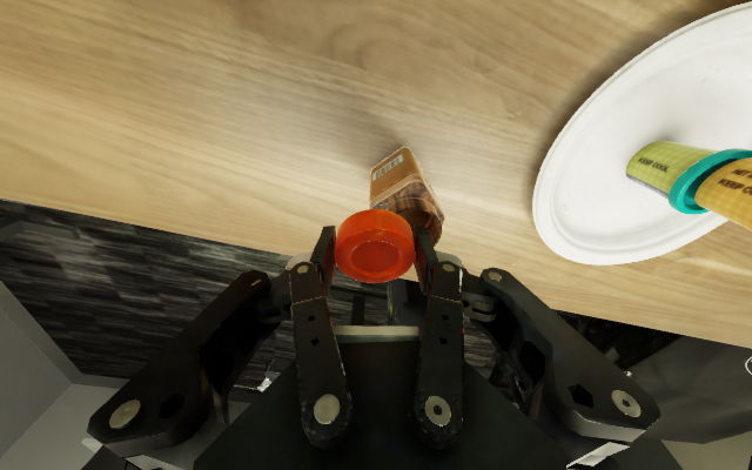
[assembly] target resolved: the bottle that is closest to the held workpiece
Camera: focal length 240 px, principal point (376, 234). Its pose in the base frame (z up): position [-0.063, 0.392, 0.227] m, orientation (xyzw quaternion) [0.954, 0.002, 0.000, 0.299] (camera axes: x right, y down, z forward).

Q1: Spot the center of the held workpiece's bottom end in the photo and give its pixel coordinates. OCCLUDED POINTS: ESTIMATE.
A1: (374, 239)

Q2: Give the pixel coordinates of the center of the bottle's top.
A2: (411, 233)

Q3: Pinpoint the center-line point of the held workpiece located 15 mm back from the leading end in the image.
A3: (375, 258)

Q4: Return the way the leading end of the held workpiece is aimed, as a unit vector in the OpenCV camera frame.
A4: [-0.03, -0.68, 0.73]

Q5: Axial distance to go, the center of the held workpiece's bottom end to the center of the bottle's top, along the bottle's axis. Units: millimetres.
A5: 8.4 mm

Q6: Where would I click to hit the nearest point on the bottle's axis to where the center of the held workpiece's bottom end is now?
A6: (413, 241)

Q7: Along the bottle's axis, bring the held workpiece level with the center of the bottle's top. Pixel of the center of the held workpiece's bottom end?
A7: (374, 231)

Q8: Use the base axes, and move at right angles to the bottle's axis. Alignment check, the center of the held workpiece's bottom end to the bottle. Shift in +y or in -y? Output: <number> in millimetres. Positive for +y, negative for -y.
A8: -1.6

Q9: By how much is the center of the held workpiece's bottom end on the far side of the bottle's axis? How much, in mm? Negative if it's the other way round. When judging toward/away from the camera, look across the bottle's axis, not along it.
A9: -4.6

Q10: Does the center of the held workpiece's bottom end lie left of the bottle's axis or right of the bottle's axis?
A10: Left

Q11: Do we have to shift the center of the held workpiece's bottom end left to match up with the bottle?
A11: No

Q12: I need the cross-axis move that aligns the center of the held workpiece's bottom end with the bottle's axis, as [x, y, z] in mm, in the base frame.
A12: [23.1, -1.6, 0.0]

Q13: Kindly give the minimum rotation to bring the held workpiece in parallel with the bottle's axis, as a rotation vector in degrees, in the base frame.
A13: [-8, -2, 0]

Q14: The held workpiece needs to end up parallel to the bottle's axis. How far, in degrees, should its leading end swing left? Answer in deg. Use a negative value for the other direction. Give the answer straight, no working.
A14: -1

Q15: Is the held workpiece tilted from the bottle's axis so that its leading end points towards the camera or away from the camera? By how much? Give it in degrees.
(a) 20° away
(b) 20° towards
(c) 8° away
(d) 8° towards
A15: d

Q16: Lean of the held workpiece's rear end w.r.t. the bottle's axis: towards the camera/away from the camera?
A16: Away

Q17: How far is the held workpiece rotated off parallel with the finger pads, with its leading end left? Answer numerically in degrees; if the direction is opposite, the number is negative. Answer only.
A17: 0
